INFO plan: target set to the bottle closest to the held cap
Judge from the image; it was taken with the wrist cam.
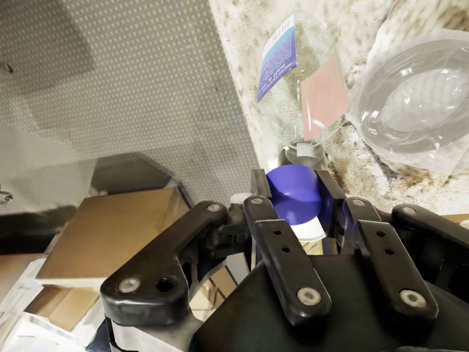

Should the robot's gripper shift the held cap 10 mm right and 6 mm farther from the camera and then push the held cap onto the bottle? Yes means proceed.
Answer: No. Tilt the held cap's tail end 6 degrees left and 3 degrees closer to the camera, pivoting on its leading end. Then make that move, and guide it straight on.
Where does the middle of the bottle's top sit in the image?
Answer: (305, 152)
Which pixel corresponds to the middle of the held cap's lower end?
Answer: (289, 183)
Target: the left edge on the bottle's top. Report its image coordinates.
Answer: (285, 153)
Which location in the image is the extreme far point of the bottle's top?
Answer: (305, 166)
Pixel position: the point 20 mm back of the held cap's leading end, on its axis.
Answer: (293, 212)
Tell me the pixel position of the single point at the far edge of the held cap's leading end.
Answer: (290, 200)
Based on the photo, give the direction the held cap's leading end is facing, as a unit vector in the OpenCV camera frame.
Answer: [0.00, -0.74, 0.67]
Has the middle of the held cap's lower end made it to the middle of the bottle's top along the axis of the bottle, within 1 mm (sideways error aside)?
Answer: no
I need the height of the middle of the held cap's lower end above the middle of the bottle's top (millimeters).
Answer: 34 mm
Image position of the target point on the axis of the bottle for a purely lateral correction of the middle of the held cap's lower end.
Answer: (307, 190)
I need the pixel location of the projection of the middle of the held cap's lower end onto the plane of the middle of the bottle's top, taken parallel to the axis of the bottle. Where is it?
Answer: (288, 145)
